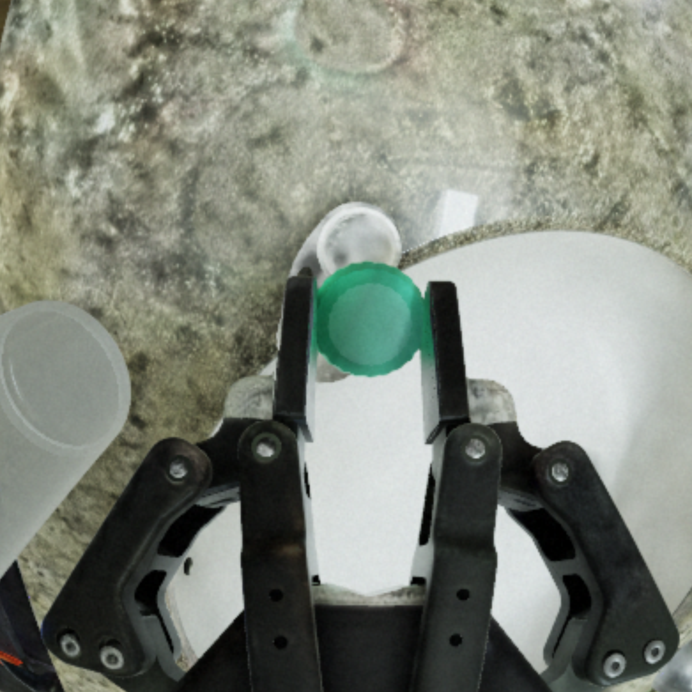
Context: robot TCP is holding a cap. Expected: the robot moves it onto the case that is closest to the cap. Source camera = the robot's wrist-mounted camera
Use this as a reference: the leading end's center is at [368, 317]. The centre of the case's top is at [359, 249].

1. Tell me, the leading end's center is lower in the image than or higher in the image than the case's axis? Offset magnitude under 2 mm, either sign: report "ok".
Lower

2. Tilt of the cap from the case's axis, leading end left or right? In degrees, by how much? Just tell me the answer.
0 degrees
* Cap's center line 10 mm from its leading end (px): [370, 324]
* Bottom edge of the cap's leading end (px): [367, 372]
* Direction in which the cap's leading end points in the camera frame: [0.00, -0.14, 0.99]

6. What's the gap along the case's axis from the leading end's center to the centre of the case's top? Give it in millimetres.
Hard to tell from nearly end-on: about 12 to 28 mm. A side view would help.
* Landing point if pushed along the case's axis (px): [363, 299]
